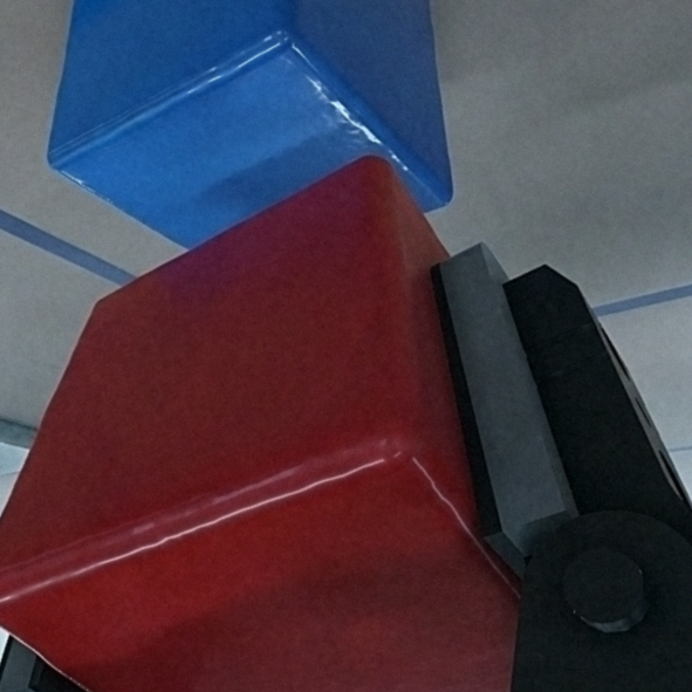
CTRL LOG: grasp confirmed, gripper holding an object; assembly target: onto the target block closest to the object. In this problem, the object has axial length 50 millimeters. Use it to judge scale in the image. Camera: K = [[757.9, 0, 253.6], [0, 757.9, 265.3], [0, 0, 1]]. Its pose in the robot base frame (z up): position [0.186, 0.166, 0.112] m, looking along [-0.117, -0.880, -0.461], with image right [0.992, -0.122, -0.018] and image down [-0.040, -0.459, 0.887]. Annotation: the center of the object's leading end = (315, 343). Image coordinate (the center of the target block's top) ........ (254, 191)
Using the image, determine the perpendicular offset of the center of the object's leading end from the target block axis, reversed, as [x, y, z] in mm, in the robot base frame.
[-9.4, 3.0, 0.0]

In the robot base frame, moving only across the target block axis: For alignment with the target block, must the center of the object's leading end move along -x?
Yes

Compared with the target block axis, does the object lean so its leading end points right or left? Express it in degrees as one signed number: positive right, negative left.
4

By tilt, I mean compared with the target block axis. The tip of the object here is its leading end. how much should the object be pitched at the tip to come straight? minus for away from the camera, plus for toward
+28°

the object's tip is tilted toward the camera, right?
no

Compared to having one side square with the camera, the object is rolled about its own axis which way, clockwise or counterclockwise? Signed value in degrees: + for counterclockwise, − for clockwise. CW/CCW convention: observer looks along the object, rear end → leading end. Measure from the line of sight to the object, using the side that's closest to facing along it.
34

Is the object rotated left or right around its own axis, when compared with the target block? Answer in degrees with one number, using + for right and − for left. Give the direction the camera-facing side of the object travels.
2

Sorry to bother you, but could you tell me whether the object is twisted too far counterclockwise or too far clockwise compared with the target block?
Clockwise

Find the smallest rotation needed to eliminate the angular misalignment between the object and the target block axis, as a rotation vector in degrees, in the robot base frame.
[28, 1, 0]

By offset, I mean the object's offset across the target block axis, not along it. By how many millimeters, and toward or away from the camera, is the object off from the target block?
2 mm away from the camera.

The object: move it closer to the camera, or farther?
Closer
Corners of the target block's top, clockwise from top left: (40, 173), (287, 40), (457, 207), (235, 282)
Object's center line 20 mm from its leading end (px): (311, 443)
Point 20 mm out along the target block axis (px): (252, 301)
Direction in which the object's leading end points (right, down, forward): [0.10, -0.56, 0.82]

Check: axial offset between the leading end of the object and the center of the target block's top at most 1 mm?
No
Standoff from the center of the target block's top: 26 mm
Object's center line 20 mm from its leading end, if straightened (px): (318, 478)
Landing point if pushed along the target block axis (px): (312, 198)
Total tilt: 28°
